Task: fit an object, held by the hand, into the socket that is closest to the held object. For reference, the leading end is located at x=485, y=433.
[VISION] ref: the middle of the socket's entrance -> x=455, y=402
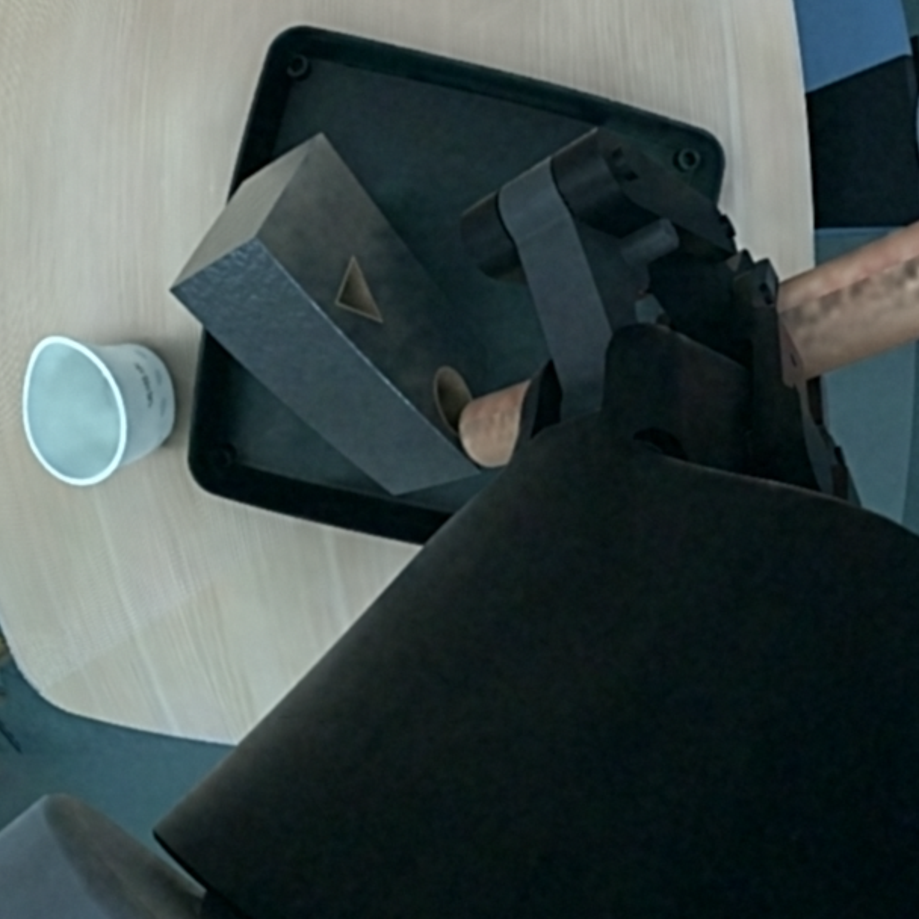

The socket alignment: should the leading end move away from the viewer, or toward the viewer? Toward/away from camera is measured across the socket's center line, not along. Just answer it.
Away
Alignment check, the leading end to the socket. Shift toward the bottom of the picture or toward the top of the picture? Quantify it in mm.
16 mm up
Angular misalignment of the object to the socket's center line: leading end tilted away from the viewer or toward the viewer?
Away
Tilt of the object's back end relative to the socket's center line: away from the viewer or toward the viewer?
Toward
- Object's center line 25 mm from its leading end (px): x=528, y=420
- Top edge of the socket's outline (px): x=445, y=370
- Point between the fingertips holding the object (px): x=765, y=339
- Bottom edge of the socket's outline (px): x=465, y=434
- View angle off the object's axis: 42.7 deg
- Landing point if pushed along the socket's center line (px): x=453, y=442
